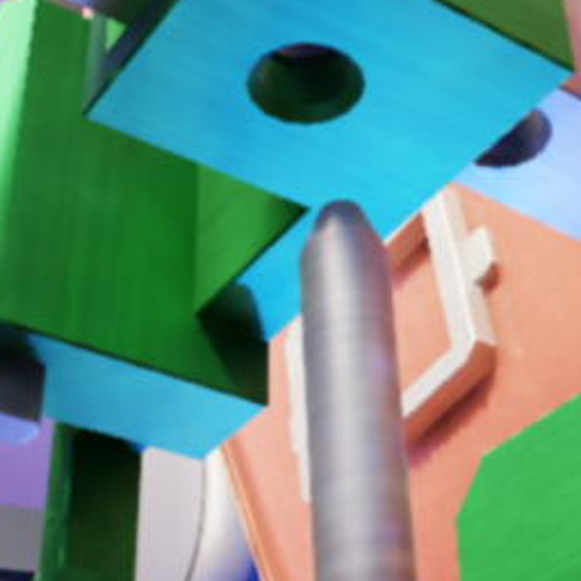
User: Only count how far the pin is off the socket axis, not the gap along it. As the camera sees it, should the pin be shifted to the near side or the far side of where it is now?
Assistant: the far side
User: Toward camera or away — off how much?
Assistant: 0.6 mm toward the camera.
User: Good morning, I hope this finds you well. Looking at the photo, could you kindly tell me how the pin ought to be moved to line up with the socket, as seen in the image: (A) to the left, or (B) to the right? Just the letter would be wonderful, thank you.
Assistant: A
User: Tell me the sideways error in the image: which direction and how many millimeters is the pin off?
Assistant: Right, 2.1 mm
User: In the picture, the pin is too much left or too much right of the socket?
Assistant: Too much right
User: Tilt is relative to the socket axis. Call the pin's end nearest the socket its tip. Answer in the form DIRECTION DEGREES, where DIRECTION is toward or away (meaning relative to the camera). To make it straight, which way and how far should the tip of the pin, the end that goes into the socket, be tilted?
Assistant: away 5
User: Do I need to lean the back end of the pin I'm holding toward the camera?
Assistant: Yes.
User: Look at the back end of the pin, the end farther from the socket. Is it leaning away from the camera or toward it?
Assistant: Away
